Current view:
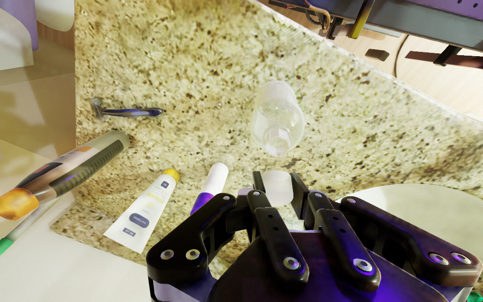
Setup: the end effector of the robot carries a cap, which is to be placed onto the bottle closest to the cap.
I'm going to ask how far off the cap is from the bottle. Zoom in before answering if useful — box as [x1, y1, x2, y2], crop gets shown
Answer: [220, 110, 340, 230]
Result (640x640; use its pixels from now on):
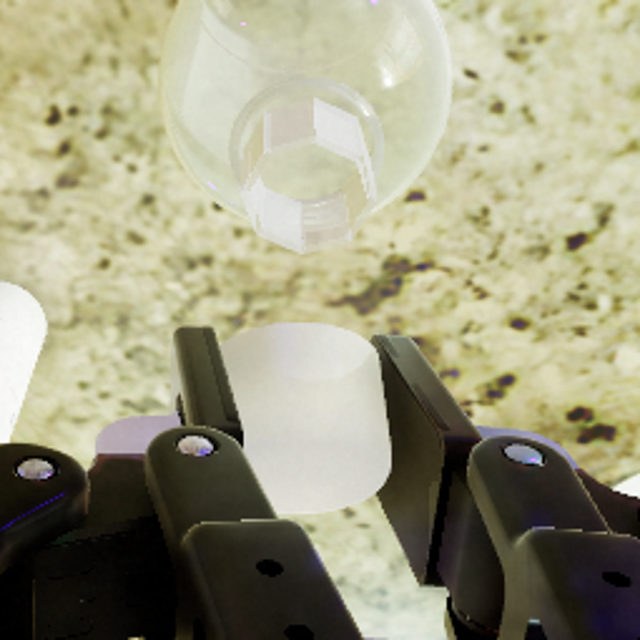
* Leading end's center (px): [291, 369]
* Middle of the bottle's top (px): [308, 197]
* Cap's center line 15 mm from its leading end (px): [298, 455]
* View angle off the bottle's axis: 29°
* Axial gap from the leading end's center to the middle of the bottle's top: 21 mm
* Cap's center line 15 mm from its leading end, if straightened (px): [293, 432]
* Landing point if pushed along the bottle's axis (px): [289, 294]
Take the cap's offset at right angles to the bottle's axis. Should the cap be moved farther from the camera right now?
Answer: No
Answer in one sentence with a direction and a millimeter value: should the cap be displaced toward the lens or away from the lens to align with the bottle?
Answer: It should be displaced 20 mm toward the lens.
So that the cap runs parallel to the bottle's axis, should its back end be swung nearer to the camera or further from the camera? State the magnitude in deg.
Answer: Nearer, 22°
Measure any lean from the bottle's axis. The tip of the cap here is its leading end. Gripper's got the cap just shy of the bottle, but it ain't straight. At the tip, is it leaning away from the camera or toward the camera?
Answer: Toward
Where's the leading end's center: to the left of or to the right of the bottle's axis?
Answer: Left
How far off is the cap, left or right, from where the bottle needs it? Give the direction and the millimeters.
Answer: 4 mm left
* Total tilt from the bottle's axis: 22°
